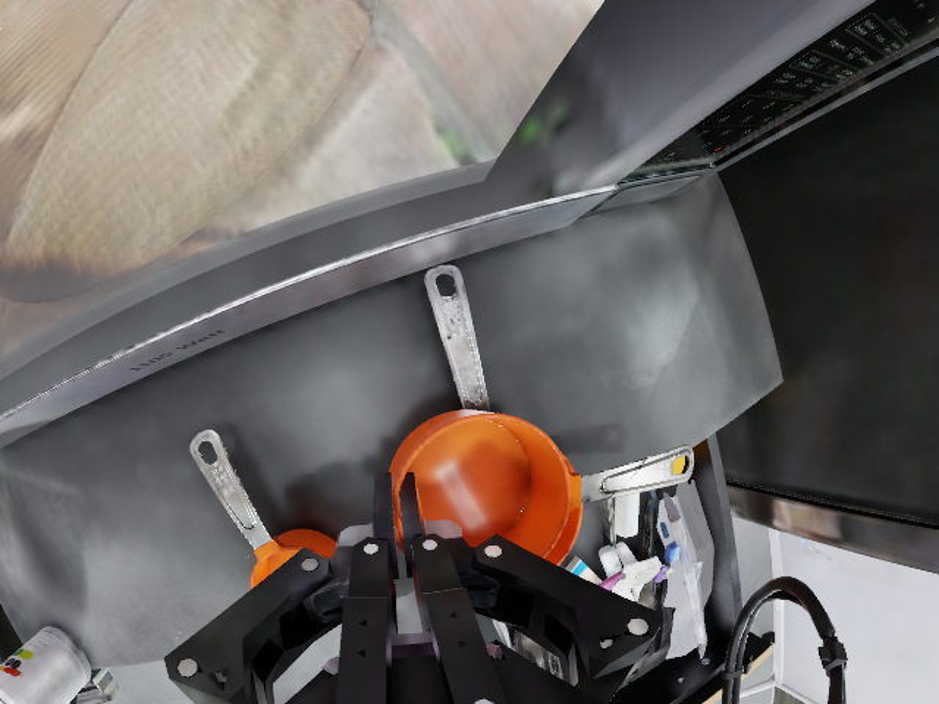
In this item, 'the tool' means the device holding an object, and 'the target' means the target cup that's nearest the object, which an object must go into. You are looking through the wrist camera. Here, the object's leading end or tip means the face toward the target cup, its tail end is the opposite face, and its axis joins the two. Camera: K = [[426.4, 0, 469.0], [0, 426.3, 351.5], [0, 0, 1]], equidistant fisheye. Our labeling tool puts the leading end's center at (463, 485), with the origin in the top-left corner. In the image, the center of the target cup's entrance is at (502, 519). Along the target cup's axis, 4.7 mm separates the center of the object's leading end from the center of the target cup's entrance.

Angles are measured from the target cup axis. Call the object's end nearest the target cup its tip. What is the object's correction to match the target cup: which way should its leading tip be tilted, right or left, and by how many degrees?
Right, 3 degrees
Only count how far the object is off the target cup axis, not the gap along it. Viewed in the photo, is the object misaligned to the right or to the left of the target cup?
Left
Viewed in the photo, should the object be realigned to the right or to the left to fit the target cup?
Right
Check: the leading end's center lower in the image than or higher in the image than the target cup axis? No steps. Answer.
Higher
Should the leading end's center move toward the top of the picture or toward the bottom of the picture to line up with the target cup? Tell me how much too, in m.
Down, 0.020 m
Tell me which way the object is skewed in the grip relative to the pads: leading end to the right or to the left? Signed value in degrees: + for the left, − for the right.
5
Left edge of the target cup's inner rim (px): (416, 524)
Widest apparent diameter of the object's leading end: 151 px
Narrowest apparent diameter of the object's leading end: 140 px
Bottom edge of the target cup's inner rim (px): (501, 593)
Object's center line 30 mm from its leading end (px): (484, 504)
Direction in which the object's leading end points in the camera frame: [-0.28, 0.04, 0.96]
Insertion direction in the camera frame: [-0.23, 0.07, 0.97]
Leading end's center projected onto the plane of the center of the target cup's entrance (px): (461, 482)
